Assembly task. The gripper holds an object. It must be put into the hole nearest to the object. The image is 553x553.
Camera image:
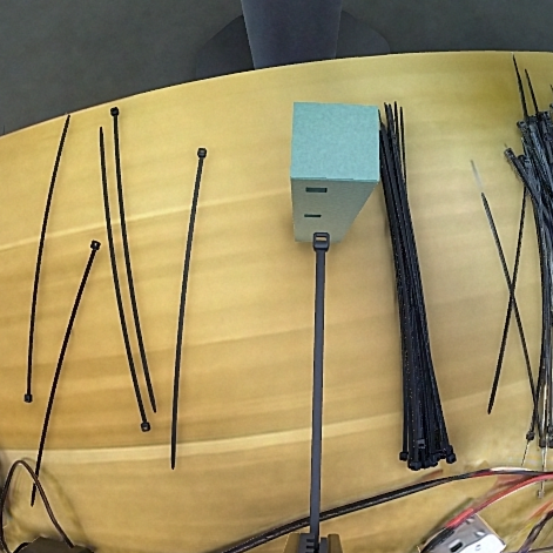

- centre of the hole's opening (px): x=316, y=190
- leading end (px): x=321, y=234
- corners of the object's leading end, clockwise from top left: x=313, y=231, x=329, y=232, x=328, y=236, x=312, y=236
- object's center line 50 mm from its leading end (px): x=317, y=397
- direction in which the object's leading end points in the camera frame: [0.02, -0.95, 0.32]
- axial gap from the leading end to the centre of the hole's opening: 0.0153 m
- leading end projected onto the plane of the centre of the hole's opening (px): x=322, y=187
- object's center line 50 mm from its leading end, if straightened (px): x=317, y=393

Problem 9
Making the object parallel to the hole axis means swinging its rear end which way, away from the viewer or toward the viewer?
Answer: away

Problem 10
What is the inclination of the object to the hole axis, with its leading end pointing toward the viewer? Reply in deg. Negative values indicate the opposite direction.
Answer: -12

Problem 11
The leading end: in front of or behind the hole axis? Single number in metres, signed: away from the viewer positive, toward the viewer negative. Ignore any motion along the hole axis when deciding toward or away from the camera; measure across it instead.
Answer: -0.0036

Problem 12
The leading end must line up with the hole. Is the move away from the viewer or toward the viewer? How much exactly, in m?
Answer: away, 0.0036 m

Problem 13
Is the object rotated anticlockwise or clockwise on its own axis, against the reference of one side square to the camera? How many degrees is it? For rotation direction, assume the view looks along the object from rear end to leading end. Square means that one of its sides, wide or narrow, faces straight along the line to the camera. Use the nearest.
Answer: Hard to tell from this view: probably between 28° clockwise and 7° anticlockwise. I'd look again from closer, or from another side.

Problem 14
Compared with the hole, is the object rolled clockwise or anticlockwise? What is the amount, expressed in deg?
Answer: Can't tell exactly from this view: probably between 26° clockwise and 8° anticlockwise. I'd look again from closer, or from another side.

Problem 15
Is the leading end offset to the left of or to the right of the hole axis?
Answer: right

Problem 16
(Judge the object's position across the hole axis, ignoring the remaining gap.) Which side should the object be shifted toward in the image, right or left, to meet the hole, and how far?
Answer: Left, 1.9 mm
